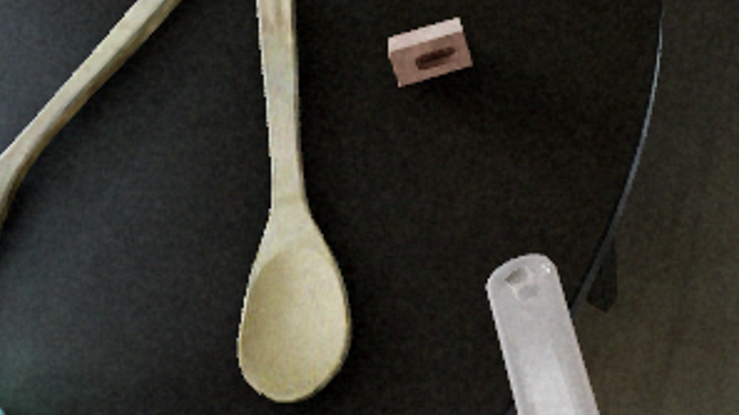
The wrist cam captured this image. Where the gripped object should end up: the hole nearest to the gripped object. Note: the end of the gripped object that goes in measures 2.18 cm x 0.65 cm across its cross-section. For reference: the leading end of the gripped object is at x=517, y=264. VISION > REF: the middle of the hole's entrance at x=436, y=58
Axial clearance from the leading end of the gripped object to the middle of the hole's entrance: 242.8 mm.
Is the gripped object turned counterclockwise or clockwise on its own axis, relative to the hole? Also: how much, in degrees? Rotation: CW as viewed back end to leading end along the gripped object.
8 degrees counterclockwise
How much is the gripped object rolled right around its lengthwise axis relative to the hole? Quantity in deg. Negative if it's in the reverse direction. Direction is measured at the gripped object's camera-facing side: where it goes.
-8
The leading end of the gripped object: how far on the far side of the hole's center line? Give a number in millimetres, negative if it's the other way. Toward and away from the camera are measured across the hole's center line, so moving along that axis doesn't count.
-1
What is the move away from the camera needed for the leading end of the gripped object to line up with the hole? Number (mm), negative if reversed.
1
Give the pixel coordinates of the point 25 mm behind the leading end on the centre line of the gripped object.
x=530, y=308
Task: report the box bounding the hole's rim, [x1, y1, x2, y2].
[415, 47, 457, 70]
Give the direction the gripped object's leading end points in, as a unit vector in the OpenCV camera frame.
[-0.12, -0.43, 0.90]
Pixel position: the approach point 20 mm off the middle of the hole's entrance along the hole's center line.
x=438, y=69
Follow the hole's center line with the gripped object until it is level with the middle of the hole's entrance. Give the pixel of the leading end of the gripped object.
x=459, y=52
